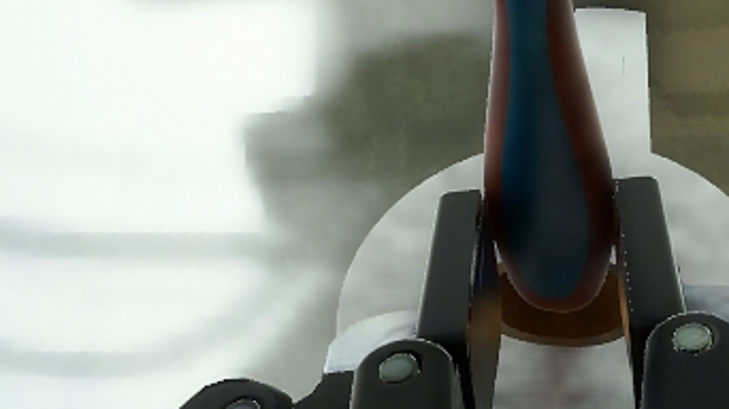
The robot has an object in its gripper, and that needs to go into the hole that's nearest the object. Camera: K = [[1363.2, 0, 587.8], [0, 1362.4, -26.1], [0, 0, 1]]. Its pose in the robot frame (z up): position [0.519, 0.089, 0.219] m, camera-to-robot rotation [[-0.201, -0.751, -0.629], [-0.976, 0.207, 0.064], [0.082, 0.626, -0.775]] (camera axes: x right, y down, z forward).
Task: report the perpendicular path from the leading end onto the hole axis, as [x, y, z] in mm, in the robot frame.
[-0.1, -0.6, -3.3]
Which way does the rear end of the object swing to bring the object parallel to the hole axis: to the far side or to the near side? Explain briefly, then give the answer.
Leading end at (557, 303)
50 mm back along its center line: (544, 101)
If it were straight, that would be at (545, 82)
The difference has a component of 18.7 px to the near side
At about 4.97 px/mm, that's 18.7 / 4.97 = 3.8 mm
Its rear end leans asin(3.8 / 50) = 4° that way, so its leading end points to the far side
Final answer: far side
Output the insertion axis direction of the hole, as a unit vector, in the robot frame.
[-0.98, 0.18, 0.00]
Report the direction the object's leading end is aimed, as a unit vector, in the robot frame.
[-0.98, 0.17, -0.08]
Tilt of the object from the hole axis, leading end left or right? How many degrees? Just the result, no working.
0°
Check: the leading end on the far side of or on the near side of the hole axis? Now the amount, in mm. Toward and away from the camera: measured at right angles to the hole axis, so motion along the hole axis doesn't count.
near side, 3.3 mm
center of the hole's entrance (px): (560, 298)
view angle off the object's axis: 33°
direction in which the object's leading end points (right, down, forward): [0.02, 0.73, 0.69]
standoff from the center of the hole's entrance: 3.1 mm
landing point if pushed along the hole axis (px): (558, 315)
